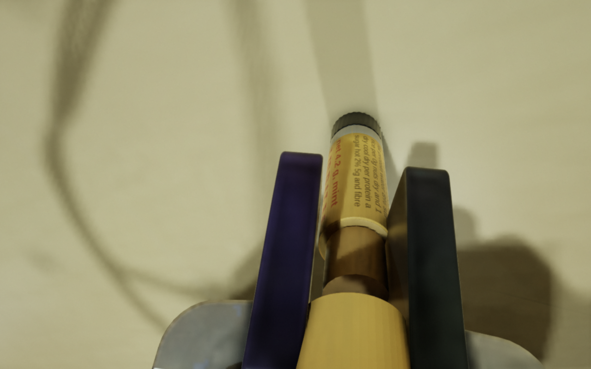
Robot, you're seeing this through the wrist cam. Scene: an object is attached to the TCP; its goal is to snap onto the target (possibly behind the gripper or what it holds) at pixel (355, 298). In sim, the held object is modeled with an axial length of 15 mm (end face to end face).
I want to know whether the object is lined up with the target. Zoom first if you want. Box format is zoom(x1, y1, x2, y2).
zoom(260, 89, 540, 369)
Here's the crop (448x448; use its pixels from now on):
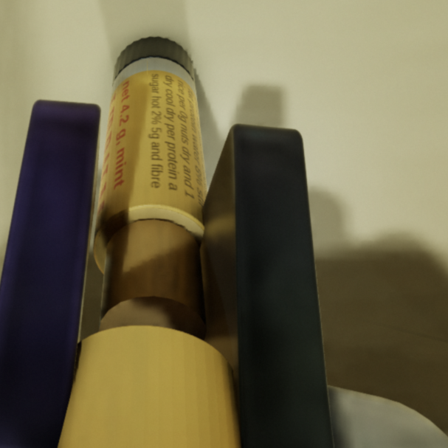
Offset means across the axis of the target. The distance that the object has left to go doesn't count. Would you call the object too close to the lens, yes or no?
Yes
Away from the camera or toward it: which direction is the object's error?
Toward the camera.
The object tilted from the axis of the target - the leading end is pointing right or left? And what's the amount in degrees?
0 deg
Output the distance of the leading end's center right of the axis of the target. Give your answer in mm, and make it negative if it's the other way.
-0.5
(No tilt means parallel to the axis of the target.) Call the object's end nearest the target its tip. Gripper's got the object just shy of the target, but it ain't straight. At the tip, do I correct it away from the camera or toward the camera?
Away
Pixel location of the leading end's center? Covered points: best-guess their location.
[146, 379]
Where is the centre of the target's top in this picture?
[152, 335]
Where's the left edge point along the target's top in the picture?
[98, 332]
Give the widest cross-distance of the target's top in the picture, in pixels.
108
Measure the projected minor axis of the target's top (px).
74
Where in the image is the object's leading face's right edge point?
[235, 384]
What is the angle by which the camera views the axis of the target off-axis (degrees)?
48
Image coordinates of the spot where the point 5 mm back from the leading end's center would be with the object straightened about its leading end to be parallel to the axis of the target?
[146, 429]
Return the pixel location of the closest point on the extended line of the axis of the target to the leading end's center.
[152, 425]
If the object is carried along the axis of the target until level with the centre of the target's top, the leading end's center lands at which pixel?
[147, 291]
